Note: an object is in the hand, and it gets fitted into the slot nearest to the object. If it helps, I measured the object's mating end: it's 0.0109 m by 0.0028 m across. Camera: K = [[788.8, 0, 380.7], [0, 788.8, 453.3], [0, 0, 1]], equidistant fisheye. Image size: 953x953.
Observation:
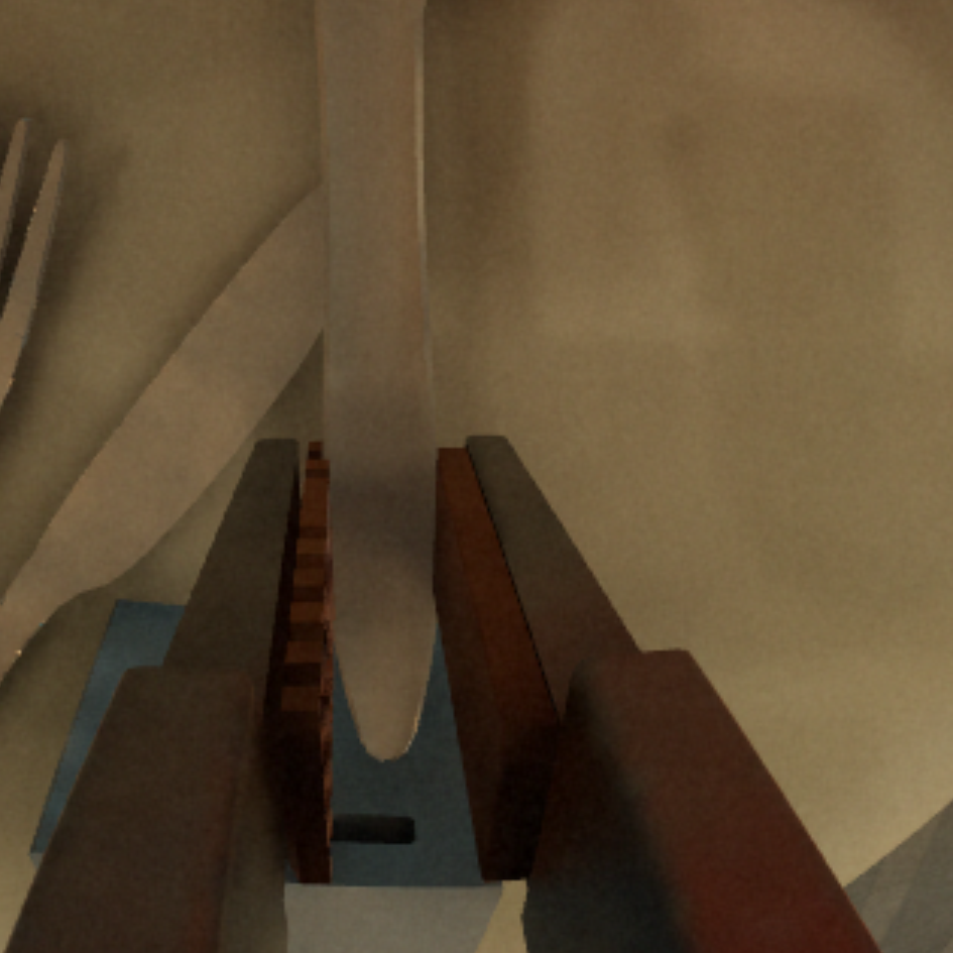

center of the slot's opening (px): [365, 828]
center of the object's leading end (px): [387, 754]
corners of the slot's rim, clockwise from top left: [315, 812], [414, 816], [416, 844], [313, 840]
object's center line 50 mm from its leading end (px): [375, 326]
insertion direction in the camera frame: [-0.09, 0.87, 0.48]
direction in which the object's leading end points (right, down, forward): [0.02, 0.92, 0.40]
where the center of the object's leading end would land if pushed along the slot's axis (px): [378, 809]
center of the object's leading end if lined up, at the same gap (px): [373, 774]
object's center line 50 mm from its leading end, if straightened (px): [449, 346]
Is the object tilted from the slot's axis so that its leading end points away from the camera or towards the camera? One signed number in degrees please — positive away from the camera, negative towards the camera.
-5
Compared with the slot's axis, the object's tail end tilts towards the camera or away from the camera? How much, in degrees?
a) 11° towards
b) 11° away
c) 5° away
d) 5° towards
c
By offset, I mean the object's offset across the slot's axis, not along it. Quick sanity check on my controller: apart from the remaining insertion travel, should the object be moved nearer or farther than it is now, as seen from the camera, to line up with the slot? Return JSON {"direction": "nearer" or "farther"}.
{"direction": "nearer"}
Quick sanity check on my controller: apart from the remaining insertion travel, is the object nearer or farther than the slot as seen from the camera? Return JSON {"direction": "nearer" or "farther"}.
{"direction": "farther"}
